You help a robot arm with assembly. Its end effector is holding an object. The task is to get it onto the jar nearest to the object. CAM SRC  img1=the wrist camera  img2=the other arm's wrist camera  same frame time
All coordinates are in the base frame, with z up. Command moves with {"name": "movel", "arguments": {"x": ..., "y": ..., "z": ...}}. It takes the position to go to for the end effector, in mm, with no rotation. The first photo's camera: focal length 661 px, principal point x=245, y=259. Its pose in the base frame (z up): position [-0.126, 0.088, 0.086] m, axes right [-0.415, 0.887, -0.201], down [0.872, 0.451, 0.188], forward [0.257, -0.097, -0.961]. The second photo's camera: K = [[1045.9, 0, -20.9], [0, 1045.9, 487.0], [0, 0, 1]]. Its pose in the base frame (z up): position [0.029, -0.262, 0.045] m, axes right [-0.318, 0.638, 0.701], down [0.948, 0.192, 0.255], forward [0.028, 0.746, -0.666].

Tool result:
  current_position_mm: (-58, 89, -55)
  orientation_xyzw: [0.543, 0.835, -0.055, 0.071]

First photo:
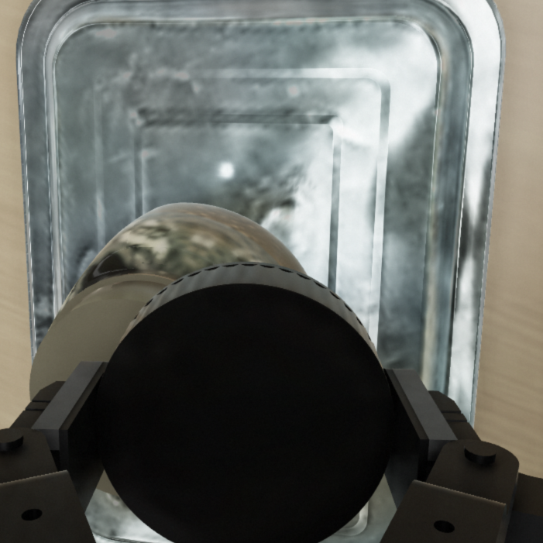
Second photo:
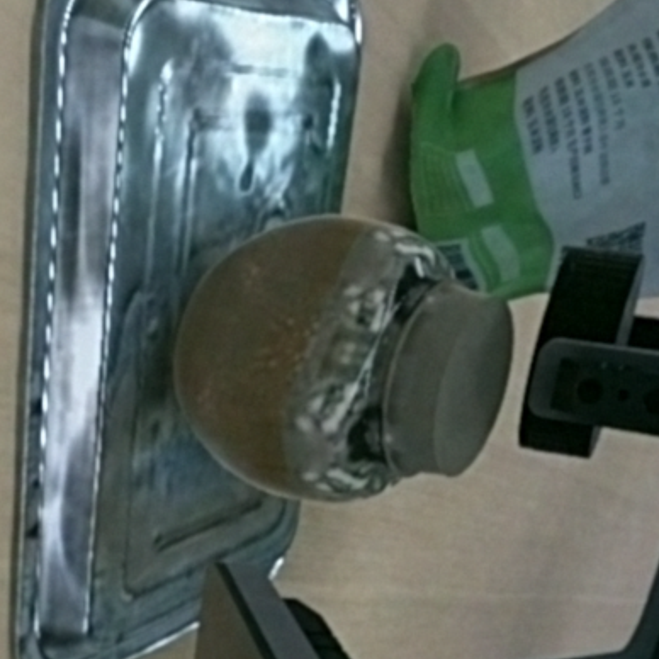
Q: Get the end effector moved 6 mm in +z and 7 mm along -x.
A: {"name": "movel", "arguments": {"x": -65, "y": 89, "z": -49}}
